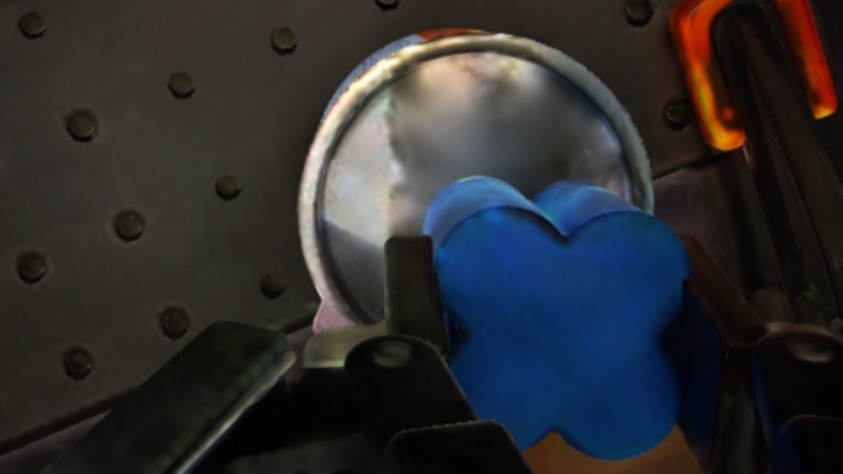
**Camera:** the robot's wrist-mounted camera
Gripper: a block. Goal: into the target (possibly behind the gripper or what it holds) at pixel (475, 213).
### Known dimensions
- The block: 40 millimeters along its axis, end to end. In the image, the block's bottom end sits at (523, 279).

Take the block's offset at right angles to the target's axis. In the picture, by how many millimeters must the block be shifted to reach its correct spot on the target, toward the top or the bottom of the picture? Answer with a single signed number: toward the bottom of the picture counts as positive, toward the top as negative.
-11 mm
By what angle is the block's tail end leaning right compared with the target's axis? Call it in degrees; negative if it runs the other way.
-1
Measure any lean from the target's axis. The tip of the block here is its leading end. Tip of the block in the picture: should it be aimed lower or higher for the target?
higher
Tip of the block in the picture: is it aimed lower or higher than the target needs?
lower
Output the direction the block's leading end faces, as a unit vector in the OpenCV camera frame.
[0.01, -0.13, 0.99]
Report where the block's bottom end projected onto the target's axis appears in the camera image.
(477, 217)
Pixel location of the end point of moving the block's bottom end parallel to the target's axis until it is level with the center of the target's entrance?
(520, 274)
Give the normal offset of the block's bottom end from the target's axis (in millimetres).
14 mm
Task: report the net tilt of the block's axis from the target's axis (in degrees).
3 degrees
